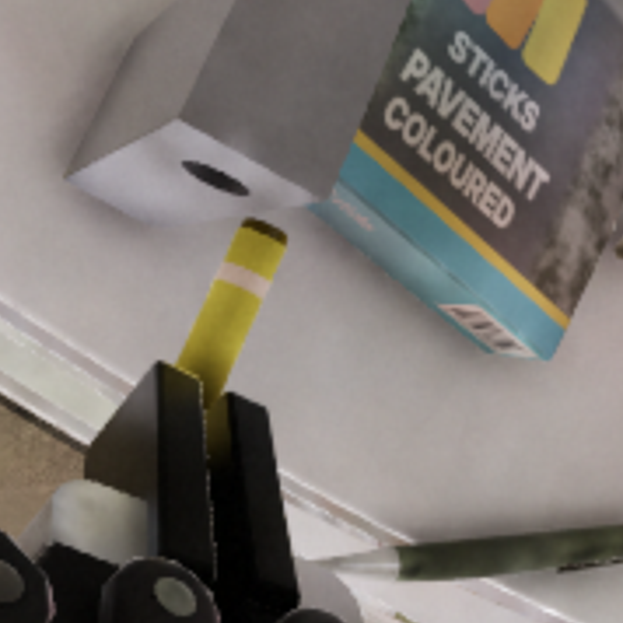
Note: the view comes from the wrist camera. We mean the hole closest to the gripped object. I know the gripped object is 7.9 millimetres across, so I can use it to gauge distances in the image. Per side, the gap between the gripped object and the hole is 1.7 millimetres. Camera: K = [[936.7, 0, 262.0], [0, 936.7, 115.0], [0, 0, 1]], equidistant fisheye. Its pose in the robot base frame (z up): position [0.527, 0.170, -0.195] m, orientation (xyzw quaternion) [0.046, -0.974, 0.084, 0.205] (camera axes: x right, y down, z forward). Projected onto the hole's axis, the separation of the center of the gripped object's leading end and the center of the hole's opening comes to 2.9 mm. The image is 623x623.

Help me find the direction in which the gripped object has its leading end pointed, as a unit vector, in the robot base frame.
[-0.38, -0.92, 0.01]

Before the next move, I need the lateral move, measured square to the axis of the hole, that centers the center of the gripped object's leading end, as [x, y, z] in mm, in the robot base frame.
[9.6, -3.9, -0.6]

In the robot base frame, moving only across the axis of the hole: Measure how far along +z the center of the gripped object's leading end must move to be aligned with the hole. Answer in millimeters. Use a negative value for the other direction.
-0.6
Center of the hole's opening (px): [215, 178]
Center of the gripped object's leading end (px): [267, 227]
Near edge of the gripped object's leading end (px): [269, 222]
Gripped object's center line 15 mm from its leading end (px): [226, 317]
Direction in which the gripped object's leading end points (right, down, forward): [0.40, -0.86, 0.31]
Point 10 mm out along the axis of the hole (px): [187, 239]
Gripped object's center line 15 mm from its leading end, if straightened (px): [226, 318]
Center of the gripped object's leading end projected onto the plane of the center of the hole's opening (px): [274, 210]
